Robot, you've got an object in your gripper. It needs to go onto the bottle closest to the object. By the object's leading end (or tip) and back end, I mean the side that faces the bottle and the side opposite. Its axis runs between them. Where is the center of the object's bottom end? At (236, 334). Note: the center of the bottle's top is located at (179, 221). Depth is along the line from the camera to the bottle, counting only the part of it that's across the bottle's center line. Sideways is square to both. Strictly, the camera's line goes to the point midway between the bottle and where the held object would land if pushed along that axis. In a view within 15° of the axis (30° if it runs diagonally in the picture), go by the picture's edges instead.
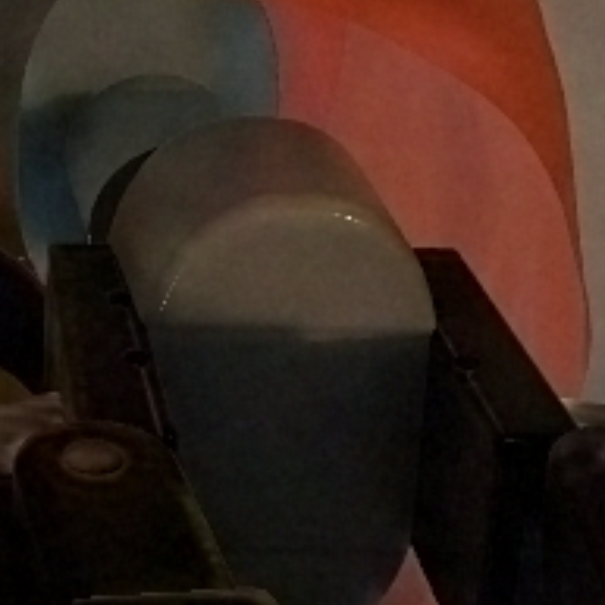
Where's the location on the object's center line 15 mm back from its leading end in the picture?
(266, 410)
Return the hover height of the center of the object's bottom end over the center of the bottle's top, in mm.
6
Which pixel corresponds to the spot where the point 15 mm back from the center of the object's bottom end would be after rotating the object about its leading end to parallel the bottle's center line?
(279, 434)
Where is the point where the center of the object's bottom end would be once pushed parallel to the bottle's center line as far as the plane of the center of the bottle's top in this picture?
(220, 296)
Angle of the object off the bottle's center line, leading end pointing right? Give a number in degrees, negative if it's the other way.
0.8
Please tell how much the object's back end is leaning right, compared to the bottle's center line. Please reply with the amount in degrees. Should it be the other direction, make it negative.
-0.8
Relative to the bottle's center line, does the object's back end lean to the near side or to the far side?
Near side
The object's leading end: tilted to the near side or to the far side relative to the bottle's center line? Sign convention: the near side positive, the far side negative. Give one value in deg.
-11.3
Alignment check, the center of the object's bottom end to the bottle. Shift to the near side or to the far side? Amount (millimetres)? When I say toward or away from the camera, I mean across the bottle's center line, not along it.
11 mm to the near side
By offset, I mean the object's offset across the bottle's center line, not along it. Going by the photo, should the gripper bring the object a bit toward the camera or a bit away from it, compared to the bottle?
A bit toward the camera, 11 mm.
